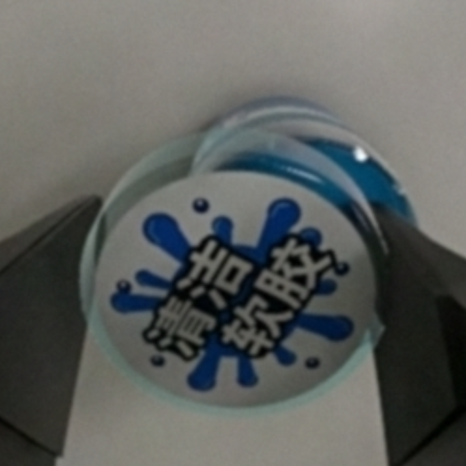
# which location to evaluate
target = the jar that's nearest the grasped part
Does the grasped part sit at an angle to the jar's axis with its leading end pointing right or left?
Right
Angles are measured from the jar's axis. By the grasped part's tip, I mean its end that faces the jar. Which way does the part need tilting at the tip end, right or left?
Left
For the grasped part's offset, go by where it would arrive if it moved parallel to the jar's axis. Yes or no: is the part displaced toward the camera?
Yes
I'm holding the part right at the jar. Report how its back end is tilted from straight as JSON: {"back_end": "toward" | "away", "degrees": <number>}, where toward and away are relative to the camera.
{"back_end": "away", "degrees": 4.7}
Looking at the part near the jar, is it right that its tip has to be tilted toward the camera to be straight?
No
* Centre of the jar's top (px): (300, 262)
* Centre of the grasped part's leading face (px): (236, 267)
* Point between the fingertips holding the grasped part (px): (238, 192)
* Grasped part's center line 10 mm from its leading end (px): (235, 290)
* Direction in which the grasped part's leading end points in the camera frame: [0.02, -0.30, 0.95]
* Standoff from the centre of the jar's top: 12.1 mm
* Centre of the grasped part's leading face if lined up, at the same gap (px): (306, 283)
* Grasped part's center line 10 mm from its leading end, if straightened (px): (236, 286)
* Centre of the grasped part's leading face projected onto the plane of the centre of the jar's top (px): (236, 247)
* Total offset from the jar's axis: 16.7 mm
